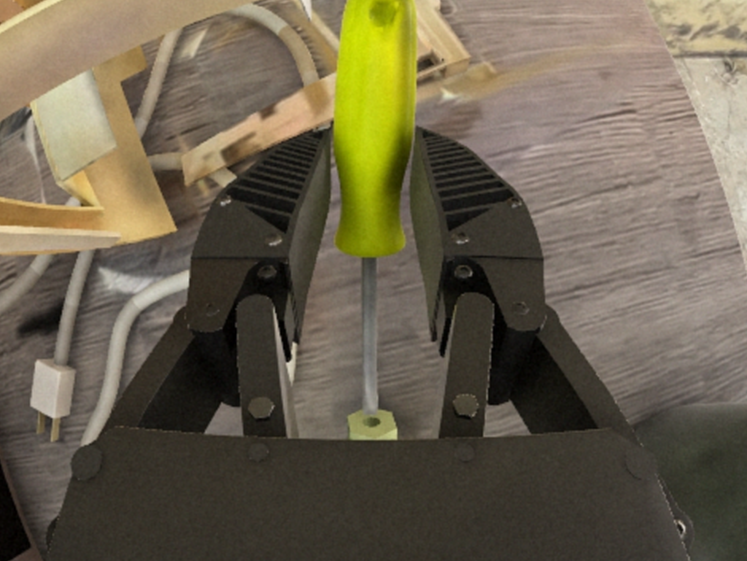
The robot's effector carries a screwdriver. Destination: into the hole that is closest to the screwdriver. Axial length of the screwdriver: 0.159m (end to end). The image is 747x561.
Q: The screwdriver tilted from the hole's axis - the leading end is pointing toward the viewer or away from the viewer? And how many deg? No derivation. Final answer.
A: 0°
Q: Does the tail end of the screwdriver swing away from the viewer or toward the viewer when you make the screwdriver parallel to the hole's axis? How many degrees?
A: 0°
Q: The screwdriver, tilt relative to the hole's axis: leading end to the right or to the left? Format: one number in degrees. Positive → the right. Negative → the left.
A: 0
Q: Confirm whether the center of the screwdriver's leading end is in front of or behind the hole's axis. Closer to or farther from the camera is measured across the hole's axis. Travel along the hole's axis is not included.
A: behind
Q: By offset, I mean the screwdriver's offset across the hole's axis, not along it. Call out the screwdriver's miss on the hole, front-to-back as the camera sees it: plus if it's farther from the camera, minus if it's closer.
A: +3.1 mm
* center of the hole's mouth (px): (371, 422)
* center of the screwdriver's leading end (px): (370, 414)
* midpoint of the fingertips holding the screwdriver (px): (371, 163)
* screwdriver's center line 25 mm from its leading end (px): (369, 362)
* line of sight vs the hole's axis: 52°
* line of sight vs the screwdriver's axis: 52°
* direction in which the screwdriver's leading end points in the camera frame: [-0.07, 0.91, 0.41]
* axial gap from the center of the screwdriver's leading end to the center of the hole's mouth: 1.5 mm
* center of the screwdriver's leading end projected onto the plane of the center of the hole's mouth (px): (370, 417)
